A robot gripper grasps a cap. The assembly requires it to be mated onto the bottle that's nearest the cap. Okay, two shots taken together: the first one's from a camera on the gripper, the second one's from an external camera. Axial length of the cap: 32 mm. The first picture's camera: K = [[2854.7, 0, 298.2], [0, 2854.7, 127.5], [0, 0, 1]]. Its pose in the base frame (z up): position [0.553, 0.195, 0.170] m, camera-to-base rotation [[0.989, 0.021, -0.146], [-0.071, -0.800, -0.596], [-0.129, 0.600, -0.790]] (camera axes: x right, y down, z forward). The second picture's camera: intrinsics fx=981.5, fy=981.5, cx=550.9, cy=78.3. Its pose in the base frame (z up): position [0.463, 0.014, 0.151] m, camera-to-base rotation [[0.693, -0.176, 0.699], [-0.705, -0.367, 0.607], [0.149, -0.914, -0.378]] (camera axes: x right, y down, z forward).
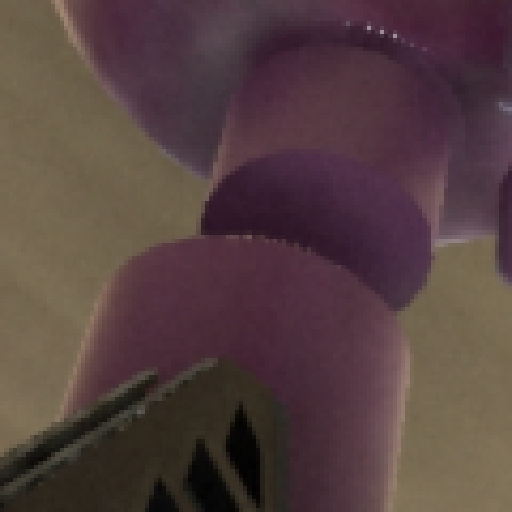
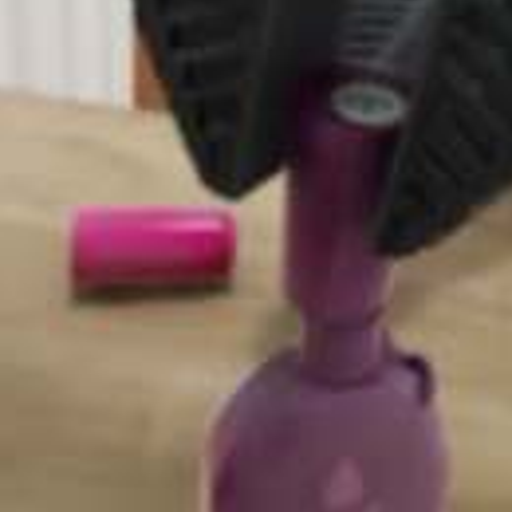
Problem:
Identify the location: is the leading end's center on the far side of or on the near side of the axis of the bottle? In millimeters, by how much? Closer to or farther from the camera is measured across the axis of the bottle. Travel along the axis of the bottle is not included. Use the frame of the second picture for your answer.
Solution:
near side, 2 mm
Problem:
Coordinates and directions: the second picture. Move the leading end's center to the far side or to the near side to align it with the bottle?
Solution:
far side
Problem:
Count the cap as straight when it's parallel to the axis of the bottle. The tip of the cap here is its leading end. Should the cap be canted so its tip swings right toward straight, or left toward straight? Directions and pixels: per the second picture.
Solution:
Right
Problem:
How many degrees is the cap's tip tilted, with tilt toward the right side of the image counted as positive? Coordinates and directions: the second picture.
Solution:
-3°
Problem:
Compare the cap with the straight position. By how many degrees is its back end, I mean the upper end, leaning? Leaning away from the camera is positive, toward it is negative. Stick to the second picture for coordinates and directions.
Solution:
-8°
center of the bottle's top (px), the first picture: (316, 243)
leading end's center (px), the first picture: (253, 334)
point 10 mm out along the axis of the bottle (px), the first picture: (288, 381)
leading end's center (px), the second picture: (335, 283)
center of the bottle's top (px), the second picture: (342, 307)
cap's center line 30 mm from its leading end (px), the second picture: (362, 104)
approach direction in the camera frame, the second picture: [-0.15, 0.91, 0.38]
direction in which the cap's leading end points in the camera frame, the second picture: [-0.22, 0.84, 0.50]
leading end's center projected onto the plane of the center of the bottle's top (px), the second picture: (332, 317)
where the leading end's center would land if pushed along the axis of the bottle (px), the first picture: (270, 258)
